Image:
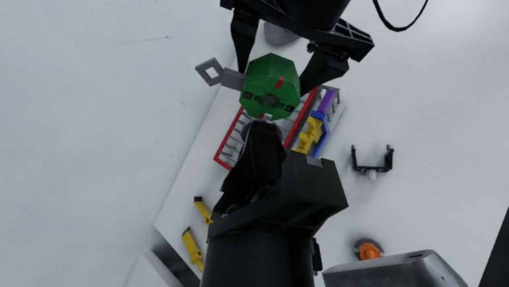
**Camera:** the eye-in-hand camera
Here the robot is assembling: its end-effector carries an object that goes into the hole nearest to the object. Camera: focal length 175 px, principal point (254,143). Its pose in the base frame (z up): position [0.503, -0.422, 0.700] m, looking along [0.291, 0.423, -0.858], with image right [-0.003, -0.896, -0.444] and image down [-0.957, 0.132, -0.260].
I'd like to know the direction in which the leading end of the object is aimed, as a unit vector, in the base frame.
[0.90, 0.09, -0.42]
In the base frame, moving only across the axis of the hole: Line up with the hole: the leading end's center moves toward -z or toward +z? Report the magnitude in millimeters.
5.6 mm -z
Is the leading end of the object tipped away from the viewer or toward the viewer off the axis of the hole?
away
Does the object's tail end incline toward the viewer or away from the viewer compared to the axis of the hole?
toward
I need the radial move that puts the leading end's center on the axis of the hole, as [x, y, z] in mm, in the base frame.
[-1.6, -2.2, -5.6]
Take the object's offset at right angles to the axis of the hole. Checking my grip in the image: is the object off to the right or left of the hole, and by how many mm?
Left, 4.5 mm
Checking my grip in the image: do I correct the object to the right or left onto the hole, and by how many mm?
Right, 4.5 mm
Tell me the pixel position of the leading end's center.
(262,125)
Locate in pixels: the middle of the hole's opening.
(269,102)
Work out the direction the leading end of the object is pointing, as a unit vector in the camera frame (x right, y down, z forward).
[0.10, -0.74, 0.66]
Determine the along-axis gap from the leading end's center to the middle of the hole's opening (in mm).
38.2
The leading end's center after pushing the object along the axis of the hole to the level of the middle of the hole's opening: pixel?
(265,99)
